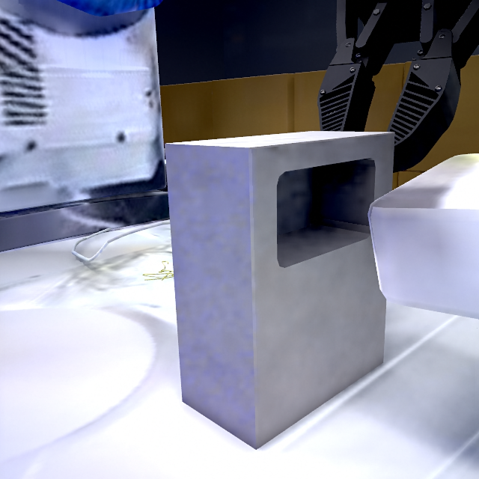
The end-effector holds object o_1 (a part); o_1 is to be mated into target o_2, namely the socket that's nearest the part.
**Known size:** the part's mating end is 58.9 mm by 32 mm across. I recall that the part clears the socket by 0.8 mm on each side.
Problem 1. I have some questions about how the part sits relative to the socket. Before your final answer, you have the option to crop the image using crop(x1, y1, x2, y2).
crop(199, 60, 479, 340)
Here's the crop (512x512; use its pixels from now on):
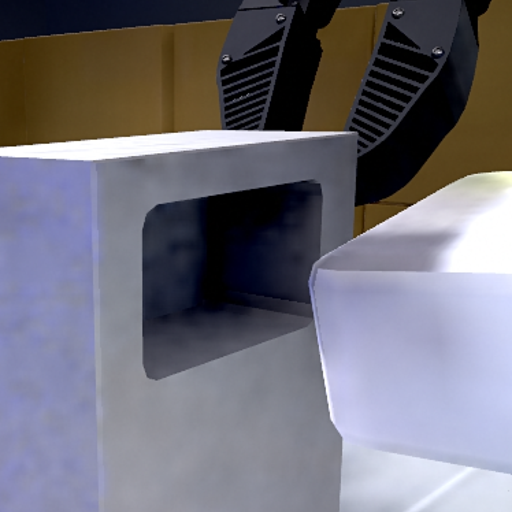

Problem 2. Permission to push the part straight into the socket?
Not yet. Tilt the part's tail end 6° down in the image and 3° away from the camera, pivoting on its leading end. Turn it 10° clockwise, as seen from its tail end. Then guide it straight in.

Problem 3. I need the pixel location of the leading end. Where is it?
(393, 297)

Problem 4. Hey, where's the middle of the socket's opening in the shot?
(240, 272)

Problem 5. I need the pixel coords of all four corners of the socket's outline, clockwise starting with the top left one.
(141, 207), (323, 177), (317, 323), (143, 385)

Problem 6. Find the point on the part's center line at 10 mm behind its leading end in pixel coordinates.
(447, 299)

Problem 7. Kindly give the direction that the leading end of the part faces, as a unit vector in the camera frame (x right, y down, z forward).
[-0.66, -0.06, 0.75]

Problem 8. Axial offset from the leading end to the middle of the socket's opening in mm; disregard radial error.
33.4 mm

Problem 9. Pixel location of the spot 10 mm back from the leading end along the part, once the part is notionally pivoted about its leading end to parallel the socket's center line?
(447, 306)

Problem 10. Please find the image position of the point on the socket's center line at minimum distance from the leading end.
(393, 295)

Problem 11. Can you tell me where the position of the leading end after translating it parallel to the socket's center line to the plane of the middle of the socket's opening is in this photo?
(240, 274)
